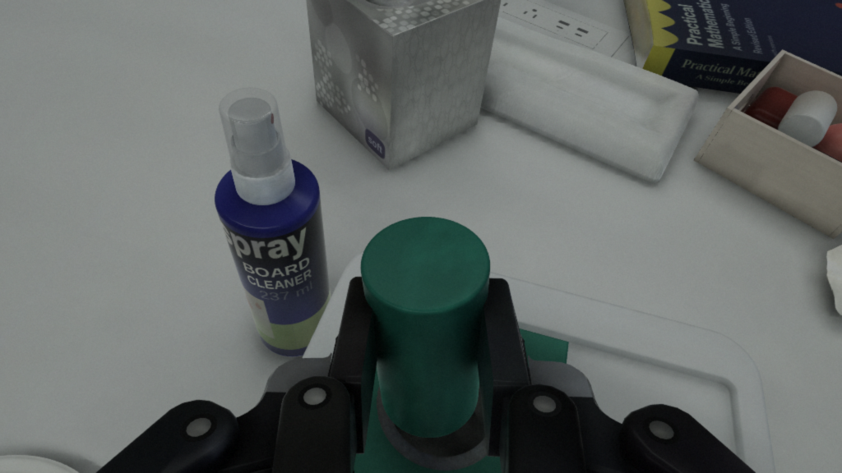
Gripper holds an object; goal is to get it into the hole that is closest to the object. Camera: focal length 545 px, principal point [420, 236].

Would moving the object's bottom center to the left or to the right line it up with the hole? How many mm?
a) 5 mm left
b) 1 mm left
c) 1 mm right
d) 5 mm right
d

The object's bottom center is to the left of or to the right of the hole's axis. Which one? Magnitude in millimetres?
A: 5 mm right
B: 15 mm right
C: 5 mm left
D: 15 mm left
C

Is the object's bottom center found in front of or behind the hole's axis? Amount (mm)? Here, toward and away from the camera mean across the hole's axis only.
4 mm in front

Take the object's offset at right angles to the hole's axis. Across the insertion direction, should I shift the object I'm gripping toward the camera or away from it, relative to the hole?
I should shift it away from the camera.

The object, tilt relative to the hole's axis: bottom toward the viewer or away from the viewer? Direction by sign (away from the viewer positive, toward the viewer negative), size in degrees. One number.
-5

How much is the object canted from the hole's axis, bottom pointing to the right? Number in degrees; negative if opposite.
7

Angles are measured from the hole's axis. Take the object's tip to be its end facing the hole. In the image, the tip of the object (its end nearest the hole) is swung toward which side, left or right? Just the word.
right

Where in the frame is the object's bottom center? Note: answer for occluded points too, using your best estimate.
[429, 391]

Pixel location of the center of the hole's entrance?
[442, 401]

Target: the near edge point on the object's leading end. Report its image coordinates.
[417, 437]

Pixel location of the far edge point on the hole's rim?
[453, 354]

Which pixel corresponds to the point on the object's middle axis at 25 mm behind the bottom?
[428, 345]

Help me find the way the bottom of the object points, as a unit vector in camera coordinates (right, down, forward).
[0.03, 0.70, 0.71]

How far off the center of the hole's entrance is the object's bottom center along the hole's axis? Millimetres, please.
14 mm

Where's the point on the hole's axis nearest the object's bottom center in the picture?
[446, 384]

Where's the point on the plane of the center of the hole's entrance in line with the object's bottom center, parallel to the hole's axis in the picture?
[426, 408]
